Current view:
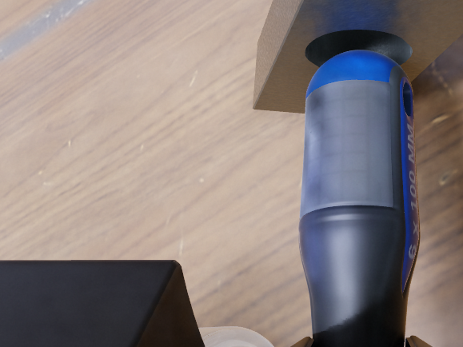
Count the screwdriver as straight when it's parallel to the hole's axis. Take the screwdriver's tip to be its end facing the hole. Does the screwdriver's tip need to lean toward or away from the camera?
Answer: It needs to lean toward the camera.
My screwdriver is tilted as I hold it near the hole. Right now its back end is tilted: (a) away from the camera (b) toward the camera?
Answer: b
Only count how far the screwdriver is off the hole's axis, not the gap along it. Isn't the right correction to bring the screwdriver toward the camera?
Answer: Yes
